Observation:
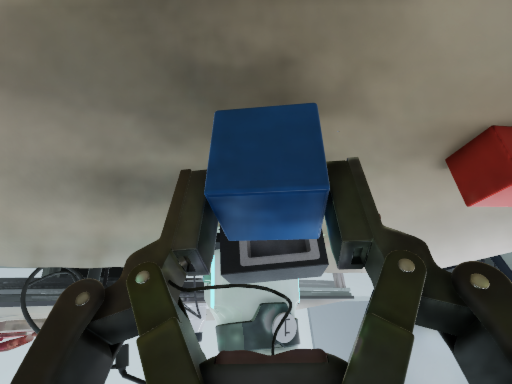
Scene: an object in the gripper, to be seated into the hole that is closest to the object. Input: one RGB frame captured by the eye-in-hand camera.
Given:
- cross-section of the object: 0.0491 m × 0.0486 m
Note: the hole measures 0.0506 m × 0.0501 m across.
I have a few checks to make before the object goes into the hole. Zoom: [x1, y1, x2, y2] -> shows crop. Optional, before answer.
[220, 100, 430, 310]
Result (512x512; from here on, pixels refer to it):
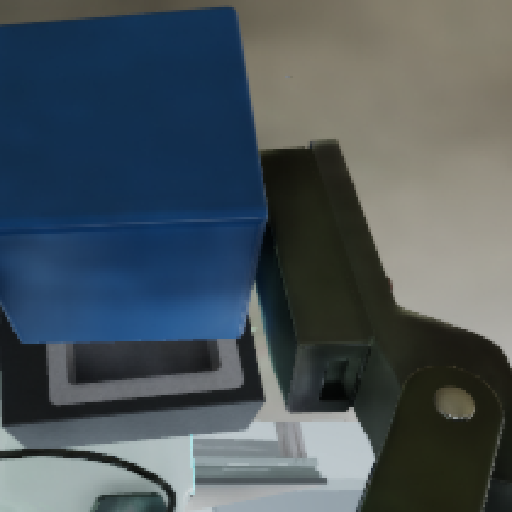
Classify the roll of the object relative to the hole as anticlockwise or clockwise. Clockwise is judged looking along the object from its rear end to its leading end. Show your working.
Across its leading end, its midline runs from (25, 251) to (232, 243)
Matched to the hole, that would run from (25, 259) to (231, 235)
So it's rolled about 5° clockwise
=> clockwise
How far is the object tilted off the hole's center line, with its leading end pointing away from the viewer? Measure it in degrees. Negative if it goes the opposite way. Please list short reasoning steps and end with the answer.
If it were straight, the object would be seen about 25° from end-on
It's seen about 30° from end-on
Its rear end leans 30 - 25 = 5° away from the viewer, so its leading end points toward the viewer
=> -5
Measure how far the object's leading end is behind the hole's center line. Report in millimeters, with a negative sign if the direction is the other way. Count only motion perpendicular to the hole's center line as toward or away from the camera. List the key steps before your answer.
Leading end at (127, 247), hole at (136, 305)
Gap along the axis ≈ 75.3 mm
Pushed straight in, it lands at (136, 340)
Its miss has a component of 35.3 px toward the viewer
Scale that way ≈ 2.84 px/mm
Offset = 35.3 / 2.84 = 12.4 mm
=> -12.4
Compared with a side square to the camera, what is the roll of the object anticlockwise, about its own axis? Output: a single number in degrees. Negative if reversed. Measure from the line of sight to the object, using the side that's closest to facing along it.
-5
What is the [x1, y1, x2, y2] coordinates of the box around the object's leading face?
[18, 160, 243, 347]
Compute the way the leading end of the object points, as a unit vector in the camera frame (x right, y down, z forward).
[0.11, 0.53, 0.84]
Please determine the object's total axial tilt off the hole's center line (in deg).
6 deg
